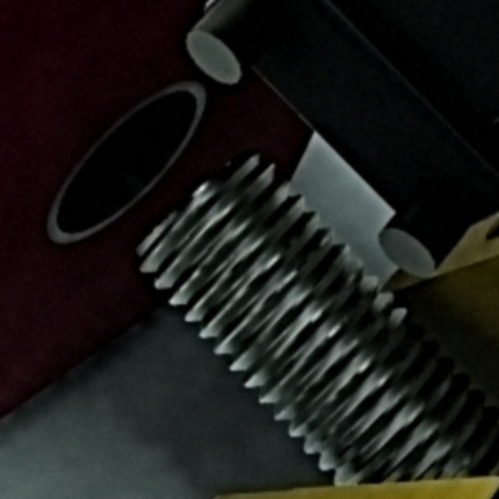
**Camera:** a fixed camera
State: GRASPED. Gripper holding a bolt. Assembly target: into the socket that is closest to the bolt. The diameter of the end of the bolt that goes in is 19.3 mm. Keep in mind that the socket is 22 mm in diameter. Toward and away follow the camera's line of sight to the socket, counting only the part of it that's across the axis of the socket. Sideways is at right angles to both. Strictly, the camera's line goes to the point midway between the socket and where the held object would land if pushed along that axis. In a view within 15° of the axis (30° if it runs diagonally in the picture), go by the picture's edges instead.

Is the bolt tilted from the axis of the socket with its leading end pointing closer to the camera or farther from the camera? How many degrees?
closer, 14 degrees

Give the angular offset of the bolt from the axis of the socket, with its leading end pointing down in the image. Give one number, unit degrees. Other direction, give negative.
-4

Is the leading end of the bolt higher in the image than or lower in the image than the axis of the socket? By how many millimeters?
higher, 2.2 mm

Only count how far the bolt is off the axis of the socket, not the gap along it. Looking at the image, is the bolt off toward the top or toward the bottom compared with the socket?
It's off toward the top of the image.

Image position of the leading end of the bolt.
(191,197)

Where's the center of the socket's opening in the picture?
(128,162)

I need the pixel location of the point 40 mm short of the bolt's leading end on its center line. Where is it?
(431,459)

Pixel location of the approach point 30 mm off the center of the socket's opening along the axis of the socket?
(311,339)

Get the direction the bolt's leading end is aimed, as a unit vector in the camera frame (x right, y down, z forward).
[-0.68, -0.73, 0.06]

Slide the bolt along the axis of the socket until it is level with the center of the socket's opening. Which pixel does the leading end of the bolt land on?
(138,146)
